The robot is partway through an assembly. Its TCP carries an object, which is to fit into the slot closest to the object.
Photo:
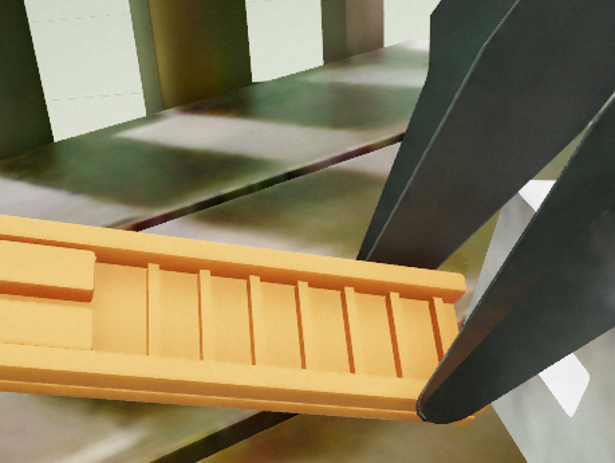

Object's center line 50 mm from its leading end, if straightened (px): (53, 360)
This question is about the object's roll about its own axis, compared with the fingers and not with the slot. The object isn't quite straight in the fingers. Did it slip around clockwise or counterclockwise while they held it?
It slipped around clockwise, 25 degrees.
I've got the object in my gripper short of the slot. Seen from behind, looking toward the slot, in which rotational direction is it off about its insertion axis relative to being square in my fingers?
Clockwise
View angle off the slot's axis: 58°
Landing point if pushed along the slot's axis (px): (543, 346)
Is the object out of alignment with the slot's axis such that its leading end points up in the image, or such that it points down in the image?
Down
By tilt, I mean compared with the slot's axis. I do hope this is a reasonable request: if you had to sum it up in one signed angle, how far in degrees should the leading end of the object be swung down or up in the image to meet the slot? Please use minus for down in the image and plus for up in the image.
+7°
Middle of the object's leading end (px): (466, 348)
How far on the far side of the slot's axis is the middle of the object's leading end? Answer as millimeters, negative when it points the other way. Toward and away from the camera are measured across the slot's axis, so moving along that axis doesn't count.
+0.2
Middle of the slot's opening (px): (544, 349)
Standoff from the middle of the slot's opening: 10.7 mm
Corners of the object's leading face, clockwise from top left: (465, 271), (492, 406), (468, 428), (443, 298)
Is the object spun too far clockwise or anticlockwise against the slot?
clockwise
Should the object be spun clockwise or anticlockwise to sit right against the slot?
anticlockwise
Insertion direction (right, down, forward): [0.97, -0.04, 0.24]
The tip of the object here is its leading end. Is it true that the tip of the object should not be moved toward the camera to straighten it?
No
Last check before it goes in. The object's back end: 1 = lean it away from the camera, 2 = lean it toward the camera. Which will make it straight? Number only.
1
